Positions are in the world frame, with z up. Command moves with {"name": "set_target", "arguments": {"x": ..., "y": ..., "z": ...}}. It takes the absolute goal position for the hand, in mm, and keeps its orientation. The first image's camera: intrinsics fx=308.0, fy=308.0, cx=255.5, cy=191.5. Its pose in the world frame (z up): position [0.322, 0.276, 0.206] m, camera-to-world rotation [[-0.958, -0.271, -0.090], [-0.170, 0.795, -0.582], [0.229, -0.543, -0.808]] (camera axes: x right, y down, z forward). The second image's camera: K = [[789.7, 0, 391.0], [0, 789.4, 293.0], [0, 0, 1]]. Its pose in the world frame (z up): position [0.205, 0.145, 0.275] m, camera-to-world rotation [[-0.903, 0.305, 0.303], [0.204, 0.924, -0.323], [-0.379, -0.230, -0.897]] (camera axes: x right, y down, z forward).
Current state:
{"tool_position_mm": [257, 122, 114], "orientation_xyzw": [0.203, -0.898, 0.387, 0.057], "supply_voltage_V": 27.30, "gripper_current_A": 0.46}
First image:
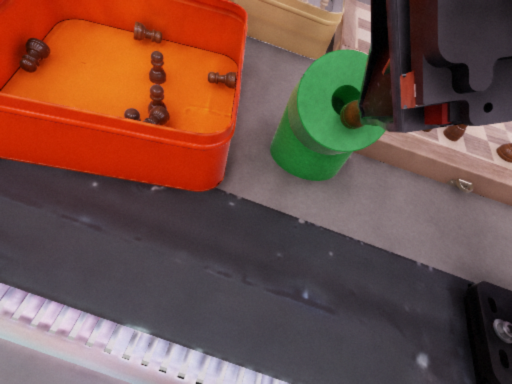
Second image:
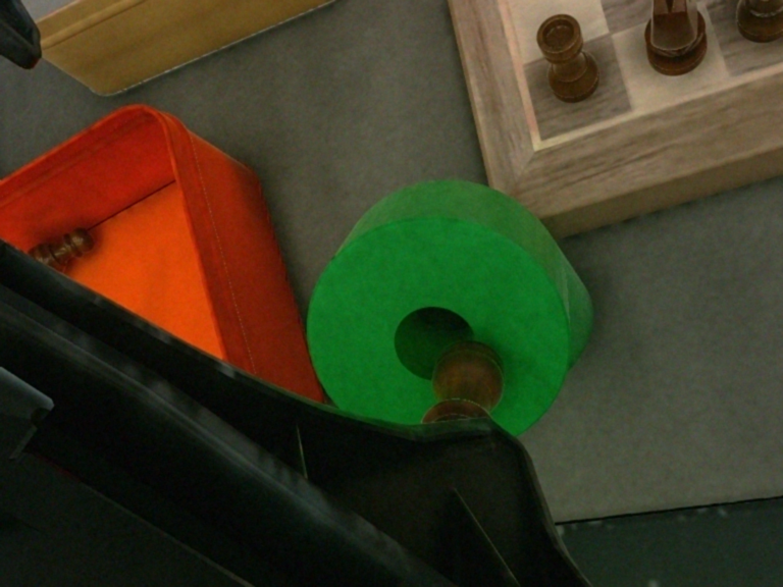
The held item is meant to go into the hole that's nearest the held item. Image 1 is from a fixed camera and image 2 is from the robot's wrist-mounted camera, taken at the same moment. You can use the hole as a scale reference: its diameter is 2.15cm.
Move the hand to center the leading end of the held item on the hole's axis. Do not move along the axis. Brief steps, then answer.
Now at [257, 122, 114]
Move by [6, -7, 6]
x: 257 + 6 = 263
y: 122 - 7 = 115
z: 114 + 6 = 120
Final answer: {"name": "set_target", "arguments": {"x": 263, "y": 115, "z": 120}}
